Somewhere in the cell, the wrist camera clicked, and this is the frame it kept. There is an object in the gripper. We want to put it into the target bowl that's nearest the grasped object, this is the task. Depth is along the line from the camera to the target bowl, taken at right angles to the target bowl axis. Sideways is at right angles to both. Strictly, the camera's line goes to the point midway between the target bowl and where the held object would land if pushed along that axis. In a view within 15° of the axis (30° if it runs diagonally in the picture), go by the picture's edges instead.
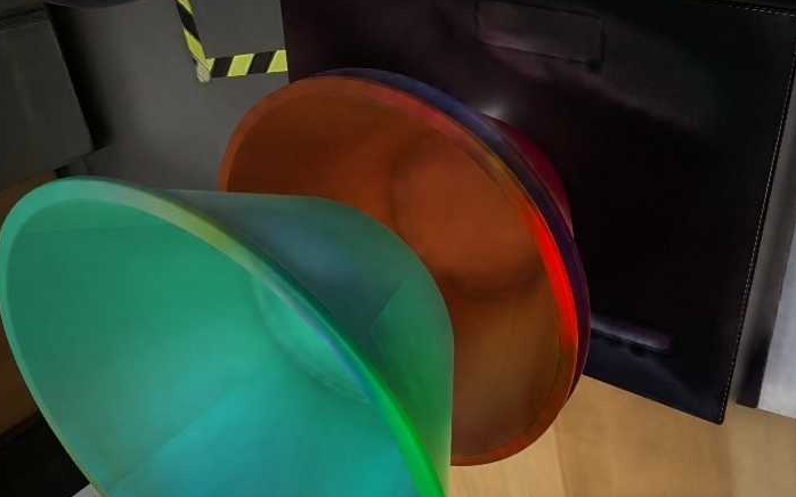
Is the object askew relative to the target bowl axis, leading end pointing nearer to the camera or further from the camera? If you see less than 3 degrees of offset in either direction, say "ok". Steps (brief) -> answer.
If it were straight, the object would be seen about 51° from end-on
It's seen about 50° from end-on
Its tail end leans 51 - 50 = 1° nearer to the camera, so its leading end points further from the camera
Final answer: ok

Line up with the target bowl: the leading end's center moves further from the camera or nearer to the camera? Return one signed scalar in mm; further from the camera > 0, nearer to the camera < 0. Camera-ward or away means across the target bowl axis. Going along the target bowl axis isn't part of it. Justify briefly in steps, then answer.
Leading end at [348, 303], target bowl at [371, 288]
Gap along the axis ≈ 14.2 mm
Pushed straight in, it lands at [380, 277]
Its miss has a component of 12.9 px nearer to the camera
Scale that way ≈ 2.4 px/mm
Offset = 12.9 / 2.4 = 5.4 mm
Final answer: 5.4

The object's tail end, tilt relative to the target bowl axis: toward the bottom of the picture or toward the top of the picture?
down

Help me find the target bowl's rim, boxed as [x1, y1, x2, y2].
[226, 96, 558, 452]

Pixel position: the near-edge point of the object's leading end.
[416, 248]

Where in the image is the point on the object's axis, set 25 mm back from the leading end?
[289, 359]

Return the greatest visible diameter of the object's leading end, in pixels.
241

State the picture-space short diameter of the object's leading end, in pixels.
156

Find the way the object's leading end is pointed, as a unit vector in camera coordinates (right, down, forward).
[0.50, -0.46, 0.73]

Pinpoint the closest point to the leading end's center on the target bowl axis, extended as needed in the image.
[340, 313]

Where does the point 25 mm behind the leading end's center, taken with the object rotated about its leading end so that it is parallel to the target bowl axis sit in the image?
[284, 355]

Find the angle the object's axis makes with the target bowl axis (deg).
4
